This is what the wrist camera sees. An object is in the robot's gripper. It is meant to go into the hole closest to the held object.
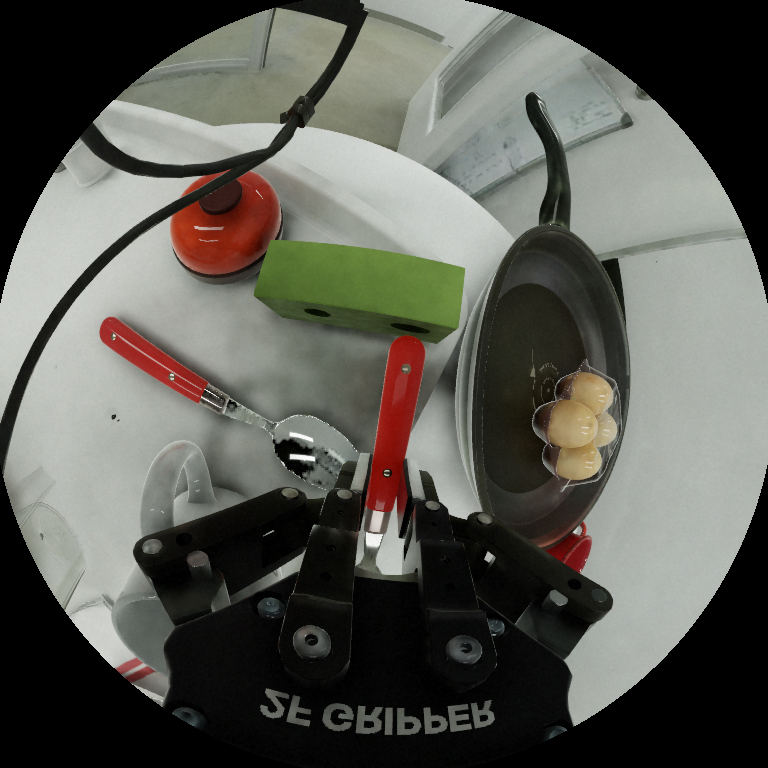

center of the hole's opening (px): (410, 328)
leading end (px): (410, 336)
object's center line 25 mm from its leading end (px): (401, 387)
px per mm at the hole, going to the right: 2.1
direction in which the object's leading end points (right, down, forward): [0.17, -0.98, 0.02]
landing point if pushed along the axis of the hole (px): (411, 329)
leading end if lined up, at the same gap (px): (409, 335)
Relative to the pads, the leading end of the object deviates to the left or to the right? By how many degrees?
1 deg right
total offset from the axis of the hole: 1.9 mm
